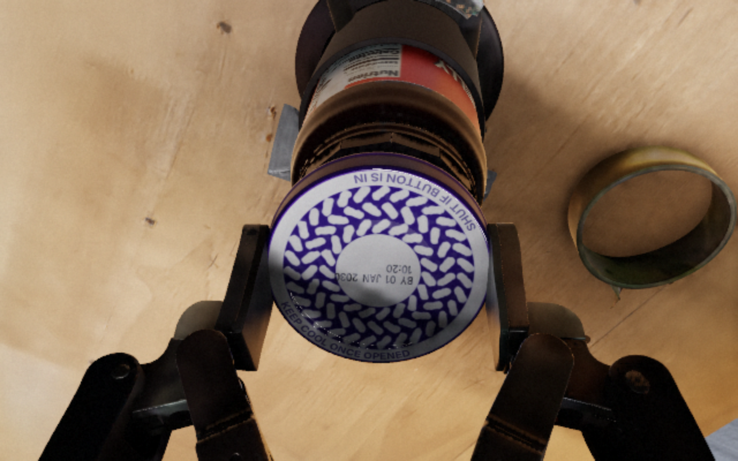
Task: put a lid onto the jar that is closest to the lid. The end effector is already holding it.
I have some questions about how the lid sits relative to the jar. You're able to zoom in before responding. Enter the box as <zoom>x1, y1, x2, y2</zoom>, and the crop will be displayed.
<zoom>230, 100, 580, 450</zoom>
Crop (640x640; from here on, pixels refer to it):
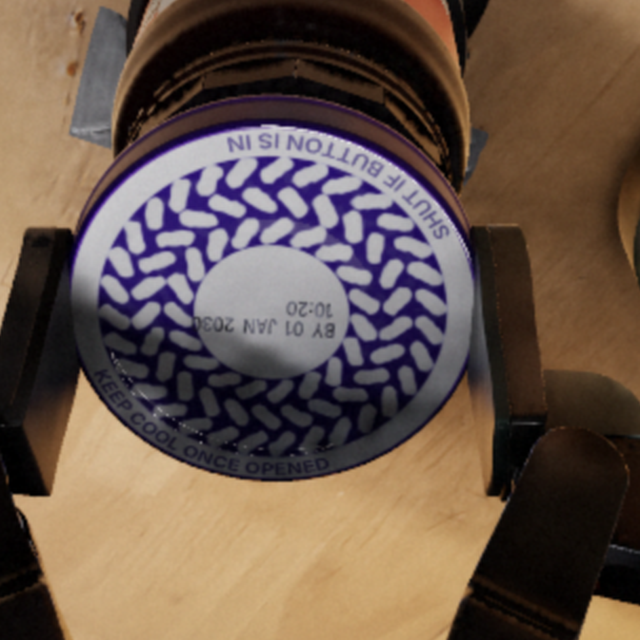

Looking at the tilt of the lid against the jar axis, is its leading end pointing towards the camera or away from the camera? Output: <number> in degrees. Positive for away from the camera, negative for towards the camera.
+9

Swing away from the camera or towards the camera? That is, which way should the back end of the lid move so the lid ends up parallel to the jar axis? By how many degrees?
9° away

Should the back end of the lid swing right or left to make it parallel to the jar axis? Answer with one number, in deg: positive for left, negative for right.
+1

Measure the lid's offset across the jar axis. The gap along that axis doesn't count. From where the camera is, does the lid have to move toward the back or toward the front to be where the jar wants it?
back

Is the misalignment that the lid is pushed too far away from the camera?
No

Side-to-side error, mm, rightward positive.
-0.7 mm

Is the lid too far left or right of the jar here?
left
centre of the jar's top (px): [281, 227]
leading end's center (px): [272, 288]
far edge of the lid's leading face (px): [259, 451]
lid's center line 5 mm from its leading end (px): [271, 303]
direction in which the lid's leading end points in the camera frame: [0.04, -0.45, 0.89]
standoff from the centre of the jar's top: 18.3 mm
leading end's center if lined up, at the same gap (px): [276, 292]
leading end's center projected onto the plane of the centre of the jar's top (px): [278, 223]
